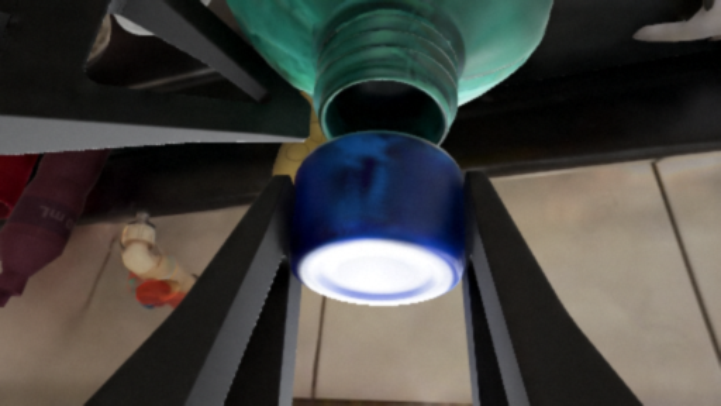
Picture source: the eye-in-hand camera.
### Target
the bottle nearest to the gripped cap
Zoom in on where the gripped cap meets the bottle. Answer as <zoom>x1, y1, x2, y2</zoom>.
<zoom>160, 0, 530, 370</zoom>
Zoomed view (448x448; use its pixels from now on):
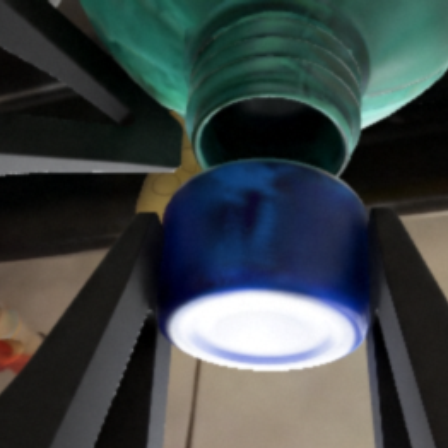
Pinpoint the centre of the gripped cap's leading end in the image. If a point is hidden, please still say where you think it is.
[265, 226]
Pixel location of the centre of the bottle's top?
[270, 153]
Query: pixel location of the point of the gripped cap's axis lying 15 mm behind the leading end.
[262, 304]
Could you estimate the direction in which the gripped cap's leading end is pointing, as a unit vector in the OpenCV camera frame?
[0.05, -0.83, 0.55]
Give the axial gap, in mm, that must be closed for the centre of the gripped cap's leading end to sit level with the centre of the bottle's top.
10 mm
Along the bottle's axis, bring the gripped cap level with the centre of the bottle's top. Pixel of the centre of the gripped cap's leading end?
[268, 180]
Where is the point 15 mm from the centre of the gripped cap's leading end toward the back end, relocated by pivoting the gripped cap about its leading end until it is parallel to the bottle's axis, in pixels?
[260, 305]
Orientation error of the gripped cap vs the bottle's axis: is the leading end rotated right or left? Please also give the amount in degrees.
1.3° left
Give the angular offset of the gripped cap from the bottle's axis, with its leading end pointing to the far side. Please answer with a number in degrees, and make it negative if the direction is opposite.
2.0
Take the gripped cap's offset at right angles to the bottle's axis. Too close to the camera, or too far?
Too far.
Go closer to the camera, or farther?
Closer.
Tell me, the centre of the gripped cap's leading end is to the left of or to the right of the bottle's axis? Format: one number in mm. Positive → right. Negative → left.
0
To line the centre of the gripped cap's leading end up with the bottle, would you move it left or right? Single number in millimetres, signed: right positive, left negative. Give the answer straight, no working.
0
